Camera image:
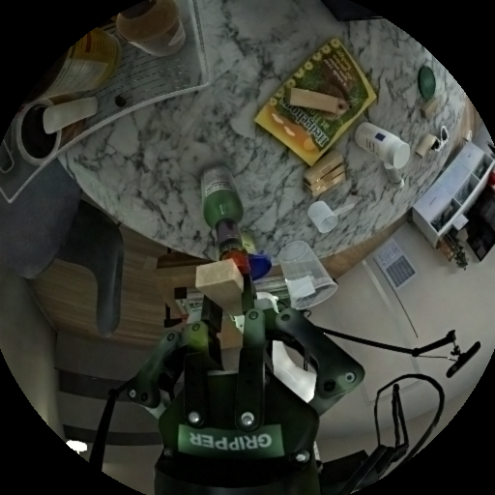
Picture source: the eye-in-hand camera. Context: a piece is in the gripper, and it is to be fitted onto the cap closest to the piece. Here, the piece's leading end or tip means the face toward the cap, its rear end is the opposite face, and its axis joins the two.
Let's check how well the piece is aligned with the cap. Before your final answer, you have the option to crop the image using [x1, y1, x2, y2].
[170, 230, 270, 330]
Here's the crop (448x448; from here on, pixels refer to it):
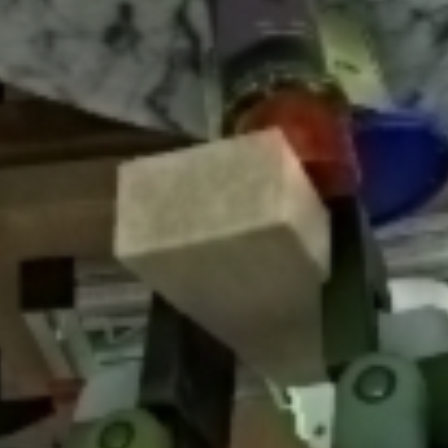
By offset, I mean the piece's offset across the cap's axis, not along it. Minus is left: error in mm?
-7.3 mm
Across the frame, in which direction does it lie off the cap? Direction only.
left
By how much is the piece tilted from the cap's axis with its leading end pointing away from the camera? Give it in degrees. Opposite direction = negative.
-3
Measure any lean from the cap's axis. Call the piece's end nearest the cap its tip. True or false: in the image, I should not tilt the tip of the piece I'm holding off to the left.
False
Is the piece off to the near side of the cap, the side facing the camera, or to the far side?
near
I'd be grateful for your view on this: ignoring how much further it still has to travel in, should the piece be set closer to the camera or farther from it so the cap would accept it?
farther
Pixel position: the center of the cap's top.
(303, 194)
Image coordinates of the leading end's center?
(275, 247)
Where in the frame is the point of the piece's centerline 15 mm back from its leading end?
(283, 324)
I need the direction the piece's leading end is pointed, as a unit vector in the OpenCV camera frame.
[-0.13, -0.79, 0.60]
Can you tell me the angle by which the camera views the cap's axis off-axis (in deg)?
57°
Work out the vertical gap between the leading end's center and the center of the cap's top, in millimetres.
12.5 mm
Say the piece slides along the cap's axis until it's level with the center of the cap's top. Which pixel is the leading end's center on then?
(263, 189)
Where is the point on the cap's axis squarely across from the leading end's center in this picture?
(317, 250)
